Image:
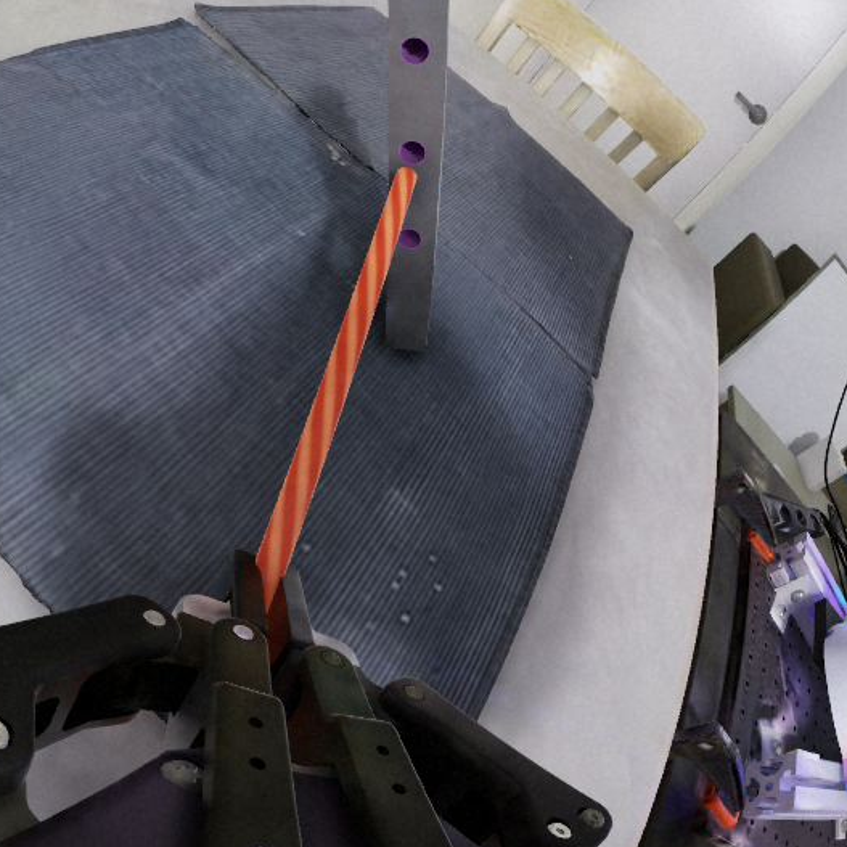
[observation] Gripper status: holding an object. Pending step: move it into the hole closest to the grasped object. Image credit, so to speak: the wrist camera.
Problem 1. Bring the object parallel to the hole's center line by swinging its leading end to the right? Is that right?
no
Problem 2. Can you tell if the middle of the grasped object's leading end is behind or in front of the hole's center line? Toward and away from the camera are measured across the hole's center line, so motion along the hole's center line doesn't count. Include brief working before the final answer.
Leading end at (406, 175), hole at (412, 152)
Gap along the axis ≈ 7.4 mm
Pushed straight in, it lands at (408, 166)
Its miss has a component of 14.2 px away from the viewer
Scale that way ≈ 2.12 px/mm
Offset = 14.2 / 2.12 = 6.7 mm
=> behind
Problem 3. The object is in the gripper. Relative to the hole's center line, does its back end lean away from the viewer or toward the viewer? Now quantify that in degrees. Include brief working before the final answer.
Leading end at (406, 175)
50 mm back along its center line: (376, 266)
If it were straight, that would be at (392, 248)
The difference has a component of 23.1 px away from the viewer
At about 2.3 px/mm, that's 23.1 / 2.3 = 10.0 mm
Its back end leans asin(10.0 / 50) = 12° that way, so its leading end points toward the viewer
=> away, 12 degrees
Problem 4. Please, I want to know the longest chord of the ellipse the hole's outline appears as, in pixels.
26 px
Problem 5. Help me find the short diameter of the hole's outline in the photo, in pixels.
22 px
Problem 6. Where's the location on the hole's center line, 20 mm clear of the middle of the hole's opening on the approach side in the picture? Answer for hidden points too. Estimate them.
(407, 176)
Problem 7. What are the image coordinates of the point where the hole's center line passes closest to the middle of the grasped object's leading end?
(410, 161)
